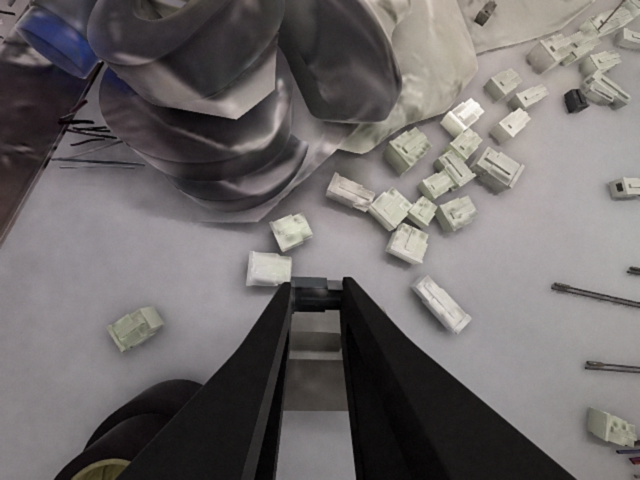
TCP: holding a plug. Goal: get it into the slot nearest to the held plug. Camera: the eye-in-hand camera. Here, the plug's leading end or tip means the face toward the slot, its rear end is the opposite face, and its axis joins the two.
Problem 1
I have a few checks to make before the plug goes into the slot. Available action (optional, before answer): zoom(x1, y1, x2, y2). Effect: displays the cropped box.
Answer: zoom(250, 270, 360, 380)
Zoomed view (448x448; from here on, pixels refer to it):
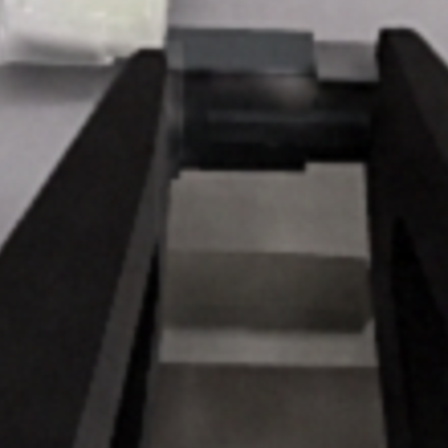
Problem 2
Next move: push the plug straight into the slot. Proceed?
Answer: Not yet. Swing the plug's rear end 7° to the far side, pivoting on its leading end. Then push it straight in.
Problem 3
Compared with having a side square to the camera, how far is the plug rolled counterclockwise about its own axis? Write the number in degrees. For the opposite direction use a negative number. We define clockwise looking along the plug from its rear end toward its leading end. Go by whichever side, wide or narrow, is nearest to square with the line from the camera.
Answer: 5
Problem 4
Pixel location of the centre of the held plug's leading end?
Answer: (267, 154)
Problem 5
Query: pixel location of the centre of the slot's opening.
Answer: (259, 289)
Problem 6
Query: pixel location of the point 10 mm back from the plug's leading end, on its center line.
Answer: (275, 69)
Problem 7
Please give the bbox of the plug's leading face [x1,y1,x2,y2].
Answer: [159, 125, 373, 180]
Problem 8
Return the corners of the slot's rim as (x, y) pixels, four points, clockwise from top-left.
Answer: (150, 249), (367, 254), (379, 334), (137, 329)
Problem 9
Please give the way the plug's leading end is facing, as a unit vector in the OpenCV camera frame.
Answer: [-0.08, 0.88, 0.47]
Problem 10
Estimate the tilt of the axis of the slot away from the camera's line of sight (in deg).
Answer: 44
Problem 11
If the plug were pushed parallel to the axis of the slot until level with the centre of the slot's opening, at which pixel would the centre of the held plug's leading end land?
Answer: (258, 286)
